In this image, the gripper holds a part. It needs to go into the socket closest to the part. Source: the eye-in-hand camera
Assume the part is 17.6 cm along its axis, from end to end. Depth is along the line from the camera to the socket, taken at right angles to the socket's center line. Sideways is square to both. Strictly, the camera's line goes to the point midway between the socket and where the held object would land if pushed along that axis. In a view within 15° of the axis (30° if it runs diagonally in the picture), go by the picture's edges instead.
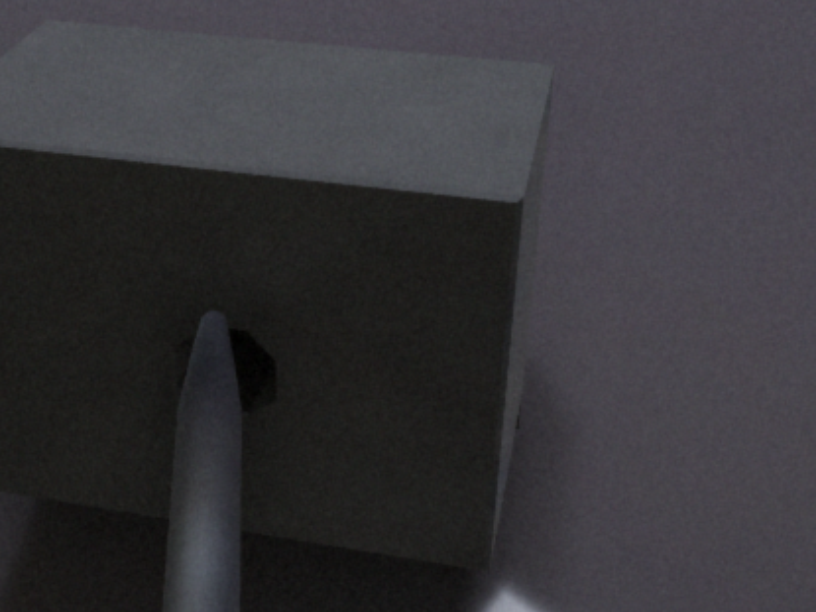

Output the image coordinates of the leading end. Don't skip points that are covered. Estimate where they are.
(213, 319)
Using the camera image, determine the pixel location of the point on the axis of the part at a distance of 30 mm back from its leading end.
(207, 500)
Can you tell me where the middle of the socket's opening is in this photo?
(225, 373)
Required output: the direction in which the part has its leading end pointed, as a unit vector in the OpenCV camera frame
[-0.04, -0.49, 0.87]
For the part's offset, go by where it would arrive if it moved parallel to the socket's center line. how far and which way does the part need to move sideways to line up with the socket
4 mm right
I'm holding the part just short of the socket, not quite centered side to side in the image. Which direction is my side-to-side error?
Leftward.
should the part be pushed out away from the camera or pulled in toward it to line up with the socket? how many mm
pushed out away from the camera, 8 mm
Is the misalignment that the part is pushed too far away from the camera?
No
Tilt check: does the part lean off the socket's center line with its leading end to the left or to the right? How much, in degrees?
Left, 15°
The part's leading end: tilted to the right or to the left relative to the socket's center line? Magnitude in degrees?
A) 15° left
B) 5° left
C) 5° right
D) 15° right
A
